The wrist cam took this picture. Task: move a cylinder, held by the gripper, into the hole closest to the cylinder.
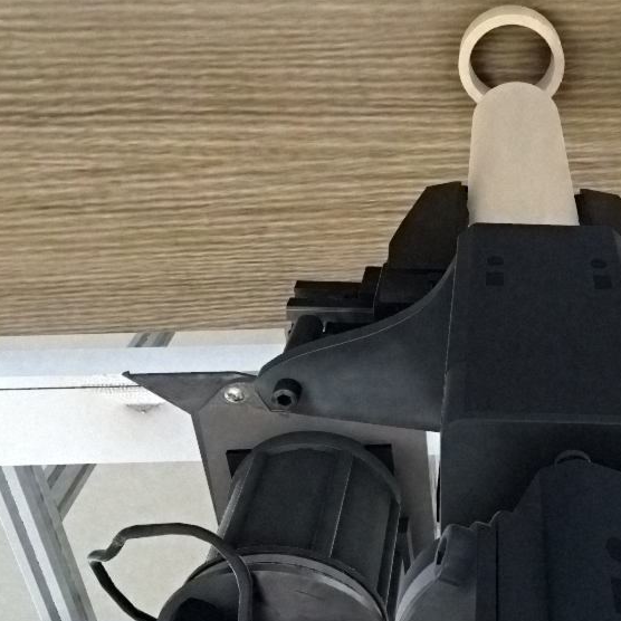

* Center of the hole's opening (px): (511, 66)
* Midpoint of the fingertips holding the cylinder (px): (520, 220)
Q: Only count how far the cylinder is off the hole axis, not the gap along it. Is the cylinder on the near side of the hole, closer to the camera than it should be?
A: No
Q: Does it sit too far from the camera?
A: Yes.
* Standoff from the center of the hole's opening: 42.7 mm
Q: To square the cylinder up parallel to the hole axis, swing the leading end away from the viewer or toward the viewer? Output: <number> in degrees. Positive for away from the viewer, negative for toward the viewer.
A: 0.8
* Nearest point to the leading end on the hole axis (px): (515, 107)
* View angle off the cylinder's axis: 23.8°
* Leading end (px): (515, 122)
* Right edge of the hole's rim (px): (554, 62)
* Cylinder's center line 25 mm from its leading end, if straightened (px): (518, 154)
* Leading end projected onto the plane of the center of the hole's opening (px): (512, 79)
